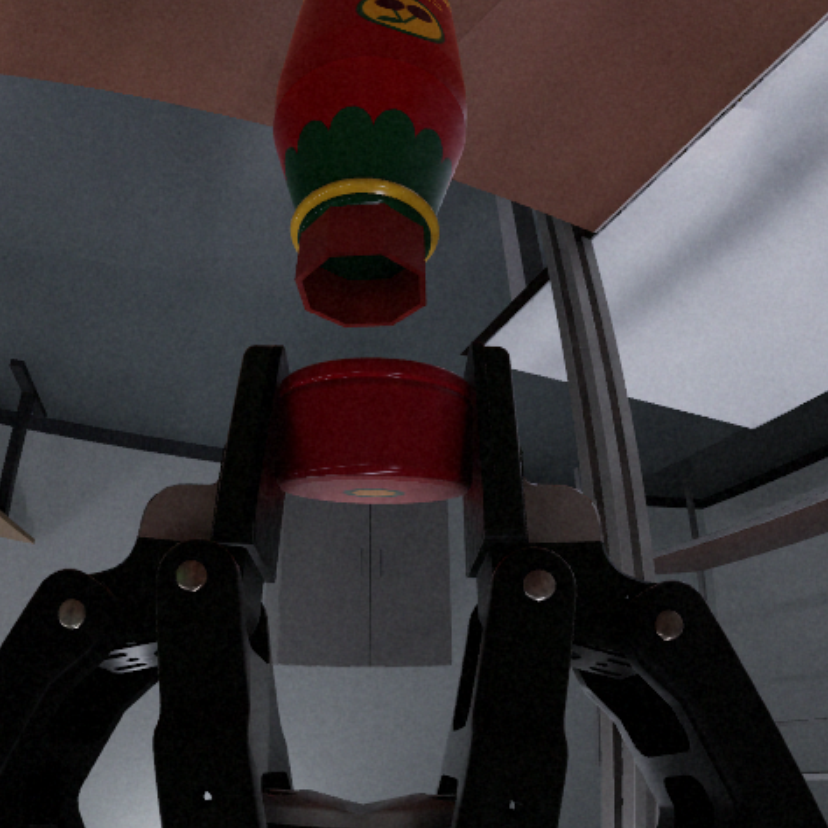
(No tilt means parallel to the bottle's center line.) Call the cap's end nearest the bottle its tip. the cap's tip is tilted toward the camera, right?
yes
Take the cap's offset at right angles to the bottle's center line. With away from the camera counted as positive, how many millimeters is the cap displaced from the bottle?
-8.4 mm
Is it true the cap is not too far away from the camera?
Yes
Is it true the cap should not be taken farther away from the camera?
No
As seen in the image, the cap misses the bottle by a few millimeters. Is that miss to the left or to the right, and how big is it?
To the right, 3.2 mm
